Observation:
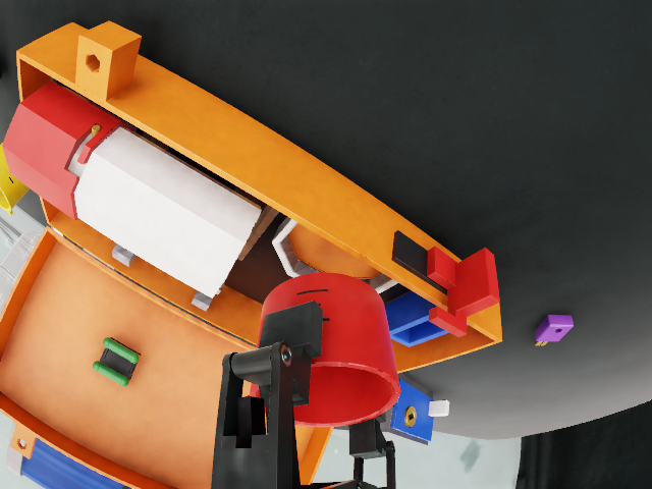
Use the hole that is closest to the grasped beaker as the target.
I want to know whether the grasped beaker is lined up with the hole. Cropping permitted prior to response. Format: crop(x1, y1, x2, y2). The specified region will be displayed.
crop(230, 130, 520, 420)
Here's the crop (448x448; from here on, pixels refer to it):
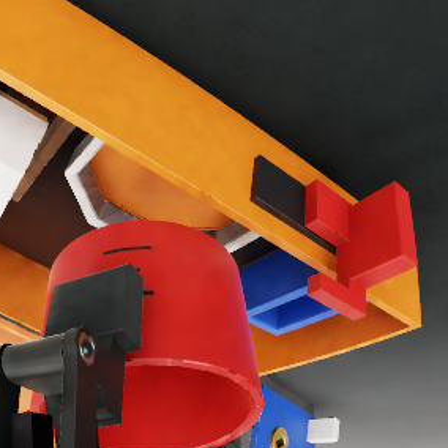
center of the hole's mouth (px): (167, 203)
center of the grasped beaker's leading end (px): (144, 290)
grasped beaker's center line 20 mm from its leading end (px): (145, 346)
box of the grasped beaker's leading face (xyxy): [49, 219, 239, 343]
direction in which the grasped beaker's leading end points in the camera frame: [-0.02, -0.59, 0.80]
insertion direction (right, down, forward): [0.22, -0.74, 0.63]
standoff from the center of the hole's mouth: 32.7 mm
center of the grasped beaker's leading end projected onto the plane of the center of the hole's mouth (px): (166, 203)
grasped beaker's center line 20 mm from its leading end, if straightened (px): (128, 352)
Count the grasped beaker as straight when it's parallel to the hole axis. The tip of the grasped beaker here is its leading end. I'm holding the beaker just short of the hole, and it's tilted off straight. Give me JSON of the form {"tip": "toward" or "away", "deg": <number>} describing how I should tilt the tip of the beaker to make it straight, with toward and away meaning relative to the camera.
{"tip": "toward", "deg": 15}
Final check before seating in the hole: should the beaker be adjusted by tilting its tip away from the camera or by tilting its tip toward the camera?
It should be adjusted by tilting its tip 15° toward the camera.
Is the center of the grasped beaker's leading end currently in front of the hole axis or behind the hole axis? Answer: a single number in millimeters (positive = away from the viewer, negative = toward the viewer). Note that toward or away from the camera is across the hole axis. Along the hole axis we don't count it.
0.3
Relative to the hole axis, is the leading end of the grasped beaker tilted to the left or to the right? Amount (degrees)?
left, 12 degrees
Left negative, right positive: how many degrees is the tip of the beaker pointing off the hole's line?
-12°
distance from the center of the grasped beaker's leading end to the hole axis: 0.5 mm
